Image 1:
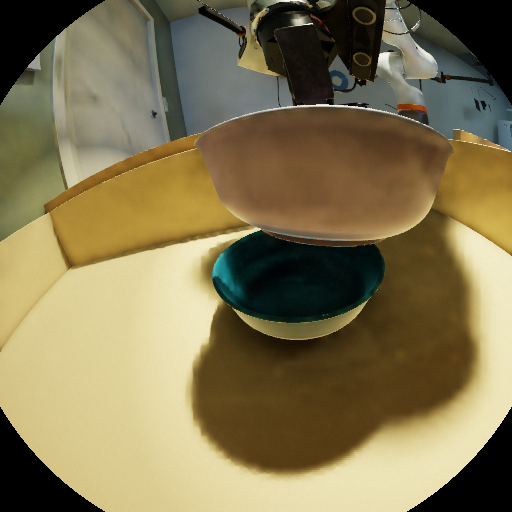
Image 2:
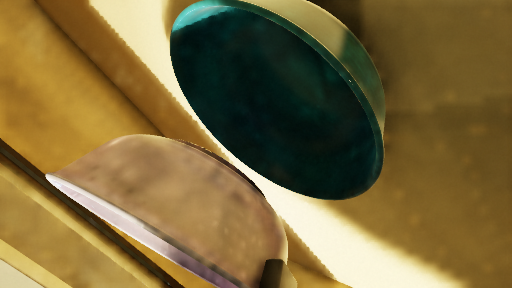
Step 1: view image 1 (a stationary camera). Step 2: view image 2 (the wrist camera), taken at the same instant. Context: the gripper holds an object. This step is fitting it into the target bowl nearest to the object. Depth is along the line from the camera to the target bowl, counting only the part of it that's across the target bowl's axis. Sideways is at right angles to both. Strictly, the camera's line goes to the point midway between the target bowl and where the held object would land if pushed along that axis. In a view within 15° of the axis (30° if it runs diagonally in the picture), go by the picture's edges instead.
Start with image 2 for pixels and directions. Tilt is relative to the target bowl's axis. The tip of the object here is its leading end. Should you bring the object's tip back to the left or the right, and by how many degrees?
The right, 8°
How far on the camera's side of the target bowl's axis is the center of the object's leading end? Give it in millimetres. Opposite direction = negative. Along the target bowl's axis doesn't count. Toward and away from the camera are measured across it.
-27.3
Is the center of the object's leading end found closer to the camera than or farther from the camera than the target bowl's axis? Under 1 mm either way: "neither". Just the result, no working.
Farther
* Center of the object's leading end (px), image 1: (324, 223)
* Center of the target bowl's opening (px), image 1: (297, 255)
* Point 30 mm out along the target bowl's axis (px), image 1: (293, 213)
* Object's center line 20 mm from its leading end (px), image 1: (325, 184)
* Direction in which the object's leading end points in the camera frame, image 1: [0.06, 0.92, 0.40]
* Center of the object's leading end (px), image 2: (212, 179)
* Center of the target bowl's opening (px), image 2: (260, 121)
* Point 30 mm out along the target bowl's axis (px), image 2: (222, 164)
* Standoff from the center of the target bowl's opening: 30.6 mm
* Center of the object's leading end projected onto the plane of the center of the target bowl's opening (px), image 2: (246, 140)
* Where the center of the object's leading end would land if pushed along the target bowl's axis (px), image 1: (324, 273)
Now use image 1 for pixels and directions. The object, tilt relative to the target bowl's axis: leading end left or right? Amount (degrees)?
5° left
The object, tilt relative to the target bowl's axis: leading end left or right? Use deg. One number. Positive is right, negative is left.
-5
